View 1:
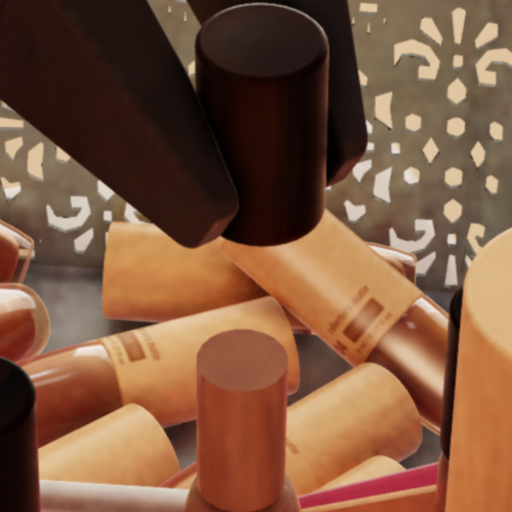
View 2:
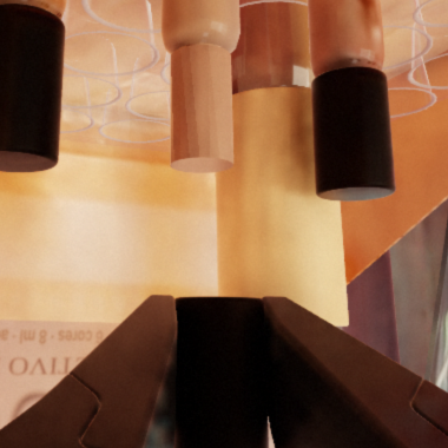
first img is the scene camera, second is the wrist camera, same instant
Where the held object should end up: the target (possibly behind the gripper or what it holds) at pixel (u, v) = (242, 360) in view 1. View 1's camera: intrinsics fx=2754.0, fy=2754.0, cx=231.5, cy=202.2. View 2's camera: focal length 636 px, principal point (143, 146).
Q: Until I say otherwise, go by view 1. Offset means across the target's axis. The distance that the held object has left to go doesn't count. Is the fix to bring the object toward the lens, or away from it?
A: Toward the lens, 1.6 mm.
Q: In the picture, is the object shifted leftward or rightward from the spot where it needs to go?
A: It's shifted rightward.
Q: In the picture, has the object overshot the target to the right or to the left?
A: It has overshot to the right.
